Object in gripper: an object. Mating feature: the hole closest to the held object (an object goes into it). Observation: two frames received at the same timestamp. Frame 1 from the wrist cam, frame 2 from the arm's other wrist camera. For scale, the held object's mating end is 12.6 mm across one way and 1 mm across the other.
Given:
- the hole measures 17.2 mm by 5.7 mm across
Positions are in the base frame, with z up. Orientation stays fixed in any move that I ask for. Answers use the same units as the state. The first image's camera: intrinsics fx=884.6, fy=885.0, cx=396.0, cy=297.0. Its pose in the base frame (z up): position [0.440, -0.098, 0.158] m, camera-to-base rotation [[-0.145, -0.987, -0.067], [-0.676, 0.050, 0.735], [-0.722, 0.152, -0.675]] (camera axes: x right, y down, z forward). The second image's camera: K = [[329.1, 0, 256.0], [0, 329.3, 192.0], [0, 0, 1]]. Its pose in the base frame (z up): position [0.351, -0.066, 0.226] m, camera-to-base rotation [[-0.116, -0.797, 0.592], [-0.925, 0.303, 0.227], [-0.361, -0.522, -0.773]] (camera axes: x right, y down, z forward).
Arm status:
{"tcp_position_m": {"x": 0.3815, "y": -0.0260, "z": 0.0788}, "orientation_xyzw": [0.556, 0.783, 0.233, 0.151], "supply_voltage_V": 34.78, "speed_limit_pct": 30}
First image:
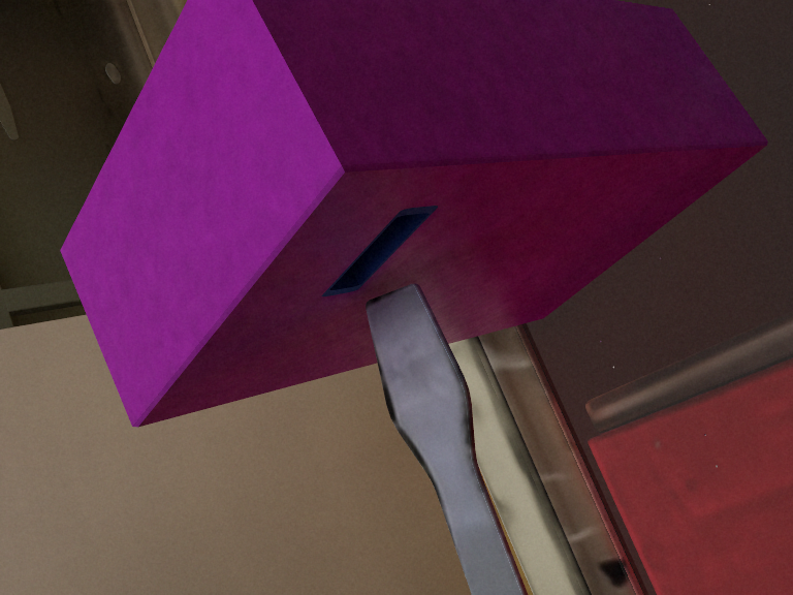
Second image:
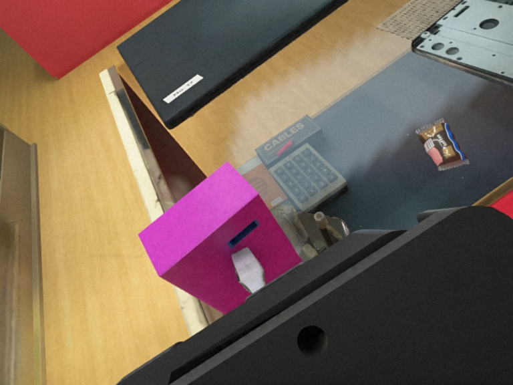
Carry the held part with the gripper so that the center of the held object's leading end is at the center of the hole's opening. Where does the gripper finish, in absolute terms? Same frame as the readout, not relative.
{"x": 0.3867, "y": -0.0320, "z": 0.0851}
